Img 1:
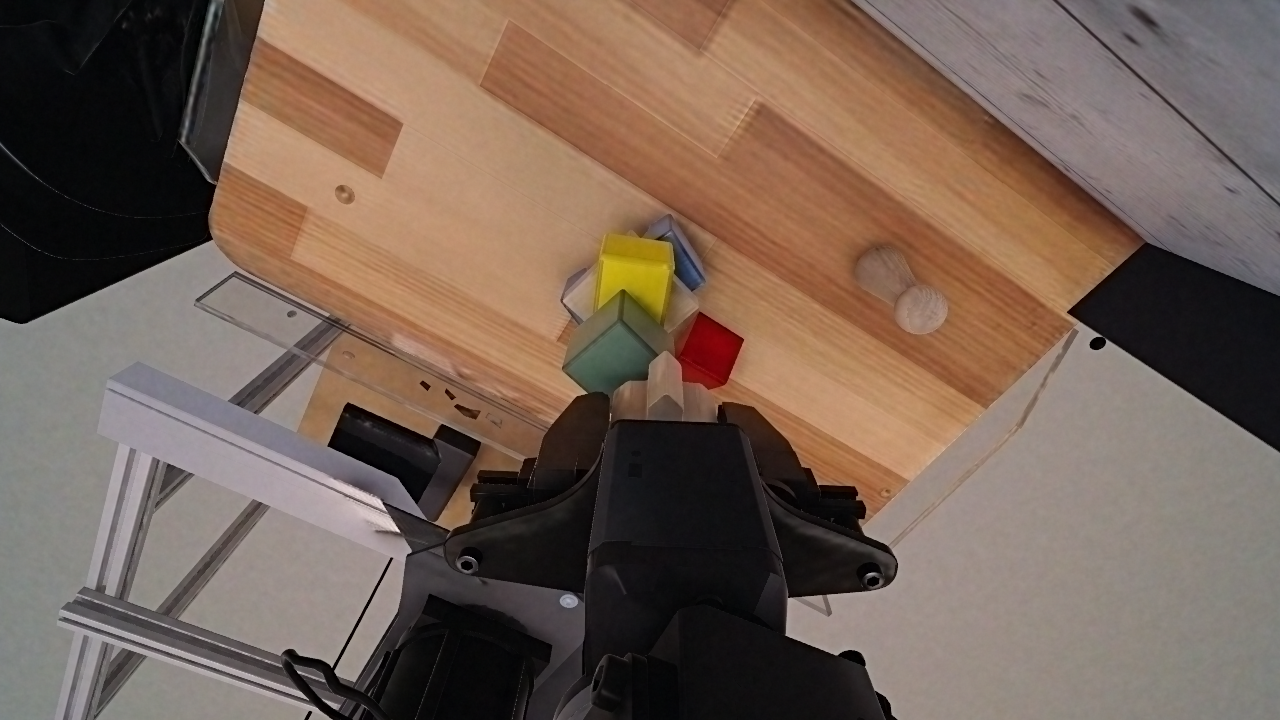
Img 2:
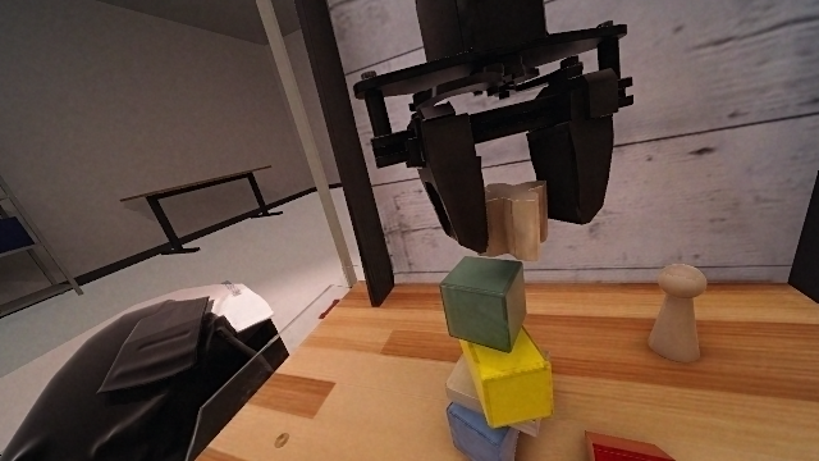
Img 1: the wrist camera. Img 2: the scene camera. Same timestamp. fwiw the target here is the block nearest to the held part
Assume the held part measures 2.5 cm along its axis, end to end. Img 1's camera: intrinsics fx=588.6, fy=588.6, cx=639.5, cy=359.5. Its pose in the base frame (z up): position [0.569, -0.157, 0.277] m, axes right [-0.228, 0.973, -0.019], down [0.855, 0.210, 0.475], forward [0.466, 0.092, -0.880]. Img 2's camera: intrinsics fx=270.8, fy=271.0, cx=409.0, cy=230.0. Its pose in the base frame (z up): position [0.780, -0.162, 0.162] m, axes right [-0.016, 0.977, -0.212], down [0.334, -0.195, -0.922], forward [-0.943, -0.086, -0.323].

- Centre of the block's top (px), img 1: (618,373)
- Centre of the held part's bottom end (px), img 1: (663,394)
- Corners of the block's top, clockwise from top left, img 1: (559,370), (619,319), (678,376), (618,422)
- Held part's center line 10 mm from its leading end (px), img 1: (663,411)
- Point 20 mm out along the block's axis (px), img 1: (615,404)
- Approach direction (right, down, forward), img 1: [0.02, -0.47, 0.88]
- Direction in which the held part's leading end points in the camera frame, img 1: [0.03, -0.51, 0.86]
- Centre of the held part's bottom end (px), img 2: (512,245)
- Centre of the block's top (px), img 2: (480,271)
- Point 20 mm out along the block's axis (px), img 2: (475,230)
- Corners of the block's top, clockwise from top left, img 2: (463,254), (523,259), (504,295), (437,284)
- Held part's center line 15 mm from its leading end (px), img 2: (510,213)
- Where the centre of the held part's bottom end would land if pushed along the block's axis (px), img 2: (514,264)
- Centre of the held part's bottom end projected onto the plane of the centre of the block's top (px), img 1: (663,379)
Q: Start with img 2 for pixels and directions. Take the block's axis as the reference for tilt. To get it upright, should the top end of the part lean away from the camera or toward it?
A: away
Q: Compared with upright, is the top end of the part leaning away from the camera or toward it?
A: toward
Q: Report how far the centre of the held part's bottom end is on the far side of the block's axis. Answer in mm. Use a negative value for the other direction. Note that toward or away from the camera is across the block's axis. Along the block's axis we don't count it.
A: 4.6
